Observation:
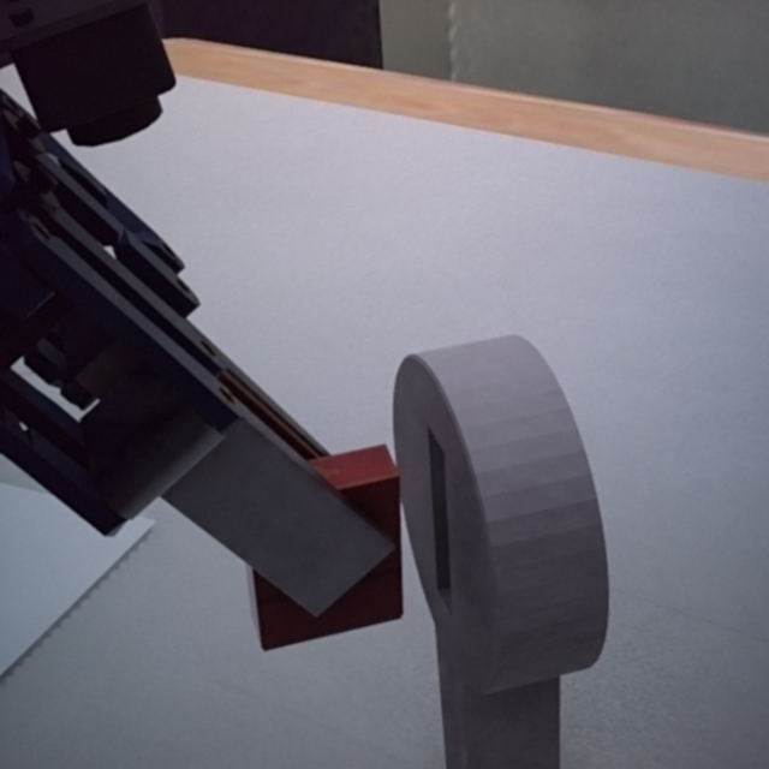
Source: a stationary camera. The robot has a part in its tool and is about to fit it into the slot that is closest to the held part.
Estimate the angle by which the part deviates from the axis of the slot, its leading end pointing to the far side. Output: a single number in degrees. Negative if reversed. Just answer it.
-1
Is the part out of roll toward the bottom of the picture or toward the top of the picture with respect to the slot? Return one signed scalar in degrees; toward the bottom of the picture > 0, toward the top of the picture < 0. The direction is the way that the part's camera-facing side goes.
10
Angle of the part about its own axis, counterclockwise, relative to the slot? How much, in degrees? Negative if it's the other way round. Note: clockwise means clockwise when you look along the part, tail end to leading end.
-10
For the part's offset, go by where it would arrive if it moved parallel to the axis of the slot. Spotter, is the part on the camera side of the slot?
Yes
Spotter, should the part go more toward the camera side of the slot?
No
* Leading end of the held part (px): [395, 533]
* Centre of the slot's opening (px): [440, 523]
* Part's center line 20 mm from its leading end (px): [303, 554]
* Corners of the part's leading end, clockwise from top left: [385, 442], [400, 476], [404, 619], [390, 585]
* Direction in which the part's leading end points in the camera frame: [0.96, -0.20, 0.20]
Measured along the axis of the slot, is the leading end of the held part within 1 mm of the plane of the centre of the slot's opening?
No
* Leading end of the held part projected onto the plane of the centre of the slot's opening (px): [451, 521]
